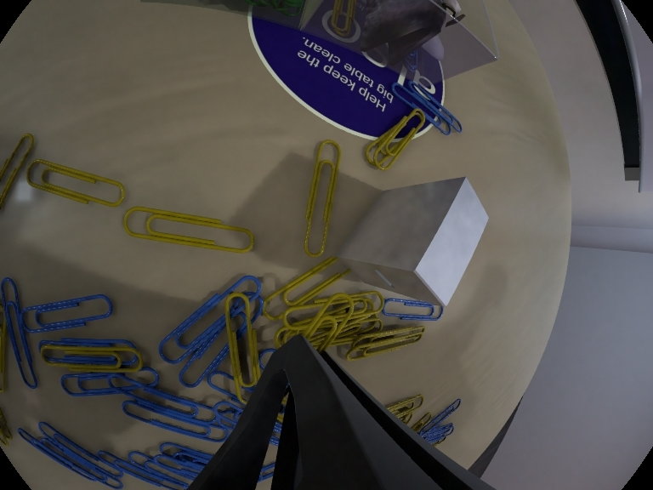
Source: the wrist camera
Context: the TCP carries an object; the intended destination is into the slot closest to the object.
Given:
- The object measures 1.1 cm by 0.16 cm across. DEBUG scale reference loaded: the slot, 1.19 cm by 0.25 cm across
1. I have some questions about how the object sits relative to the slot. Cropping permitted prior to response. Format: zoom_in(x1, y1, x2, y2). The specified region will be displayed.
zoom_in(280, 230, 420, 370)
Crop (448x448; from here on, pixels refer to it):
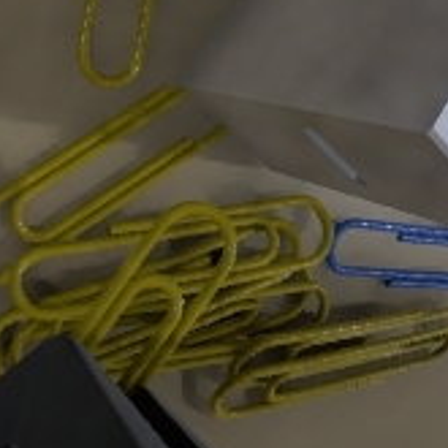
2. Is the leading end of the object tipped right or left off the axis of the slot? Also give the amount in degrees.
0°
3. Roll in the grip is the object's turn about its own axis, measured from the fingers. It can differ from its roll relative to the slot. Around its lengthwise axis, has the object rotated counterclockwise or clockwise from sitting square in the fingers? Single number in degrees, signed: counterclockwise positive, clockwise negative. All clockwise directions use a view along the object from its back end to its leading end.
8
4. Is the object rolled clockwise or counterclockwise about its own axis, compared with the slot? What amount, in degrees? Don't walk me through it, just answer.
8° counterclockwise
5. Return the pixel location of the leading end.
(220, 209)
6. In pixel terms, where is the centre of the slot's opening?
(336, 158)
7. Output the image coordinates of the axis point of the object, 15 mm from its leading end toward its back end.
(140, 319)
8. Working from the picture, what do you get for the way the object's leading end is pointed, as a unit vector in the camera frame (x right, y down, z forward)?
[0.59, -0.77, 0.25]
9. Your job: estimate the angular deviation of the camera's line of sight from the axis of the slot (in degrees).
75
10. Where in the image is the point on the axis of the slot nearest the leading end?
(275, 248)
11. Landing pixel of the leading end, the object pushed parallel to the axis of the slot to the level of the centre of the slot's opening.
(282, 120)
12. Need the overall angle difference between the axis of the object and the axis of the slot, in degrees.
1
